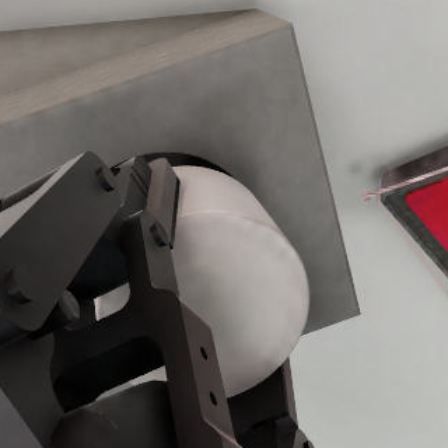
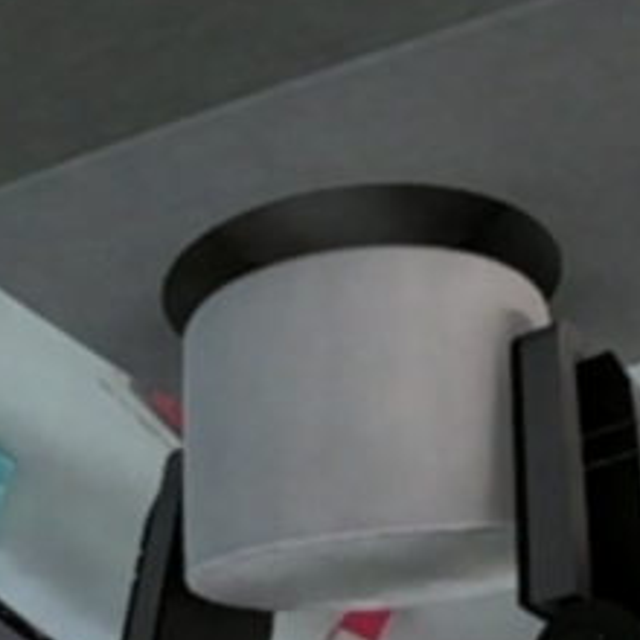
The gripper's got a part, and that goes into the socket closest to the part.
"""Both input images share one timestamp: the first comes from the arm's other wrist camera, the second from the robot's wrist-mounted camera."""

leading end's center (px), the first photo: [181, 253]
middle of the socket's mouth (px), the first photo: [163, 249]
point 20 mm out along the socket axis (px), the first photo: [173, 277]
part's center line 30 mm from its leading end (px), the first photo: [200, 300]
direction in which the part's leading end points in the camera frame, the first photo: [-0.18, -0.40, 0.90]
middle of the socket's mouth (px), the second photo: [363, 300]
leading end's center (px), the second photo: [366, 335]
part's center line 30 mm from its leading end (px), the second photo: [384, 530]
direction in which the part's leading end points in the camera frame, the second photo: [-0.09, -0.81, 0.58]
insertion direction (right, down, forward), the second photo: [-0.11, -0.80, 0.59]
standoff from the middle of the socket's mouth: 3 mm
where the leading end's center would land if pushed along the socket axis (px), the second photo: [364, 315]
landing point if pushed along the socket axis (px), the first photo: [179, 249]
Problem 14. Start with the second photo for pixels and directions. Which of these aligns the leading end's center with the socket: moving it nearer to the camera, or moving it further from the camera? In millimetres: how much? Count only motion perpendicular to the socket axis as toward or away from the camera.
nearer, 5 mm
